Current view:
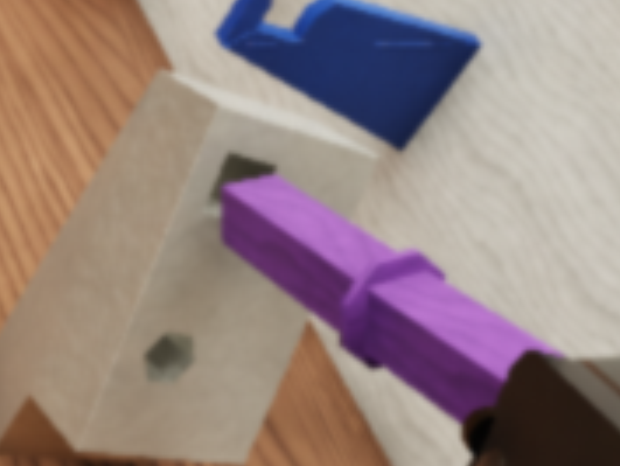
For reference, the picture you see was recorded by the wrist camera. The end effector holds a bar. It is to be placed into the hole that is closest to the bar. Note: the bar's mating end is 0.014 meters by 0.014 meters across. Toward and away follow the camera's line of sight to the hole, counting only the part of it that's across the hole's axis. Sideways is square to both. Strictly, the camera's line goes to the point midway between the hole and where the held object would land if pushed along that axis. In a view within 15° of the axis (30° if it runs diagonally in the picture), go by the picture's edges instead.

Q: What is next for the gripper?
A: Swing the bar's tail end 4° away from the viewer, pivoting on its leading end. Twist it 26° clockwise, as seen from its tail end. Move the bar 2.5 mm toward the top of the picture and 2.4 mm away from the viewer. Then slide it straight in.
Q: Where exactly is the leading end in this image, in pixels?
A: (248, 208)
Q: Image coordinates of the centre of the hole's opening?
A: (240, 189)
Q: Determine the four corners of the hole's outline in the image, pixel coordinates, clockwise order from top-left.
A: (228, 151), (277, 166), (252, 225), (202, 212)
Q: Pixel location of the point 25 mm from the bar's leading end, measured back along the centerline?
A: (308, 250)
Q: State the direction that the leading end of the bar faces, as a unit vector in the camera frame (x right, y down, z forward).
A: [-0.55, -0.24, 0.80]
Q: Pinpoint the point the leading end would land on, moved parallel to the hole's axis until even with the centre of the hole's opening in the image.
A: (227, 193)
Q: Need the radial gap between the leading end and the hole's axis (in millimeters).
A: 3.5
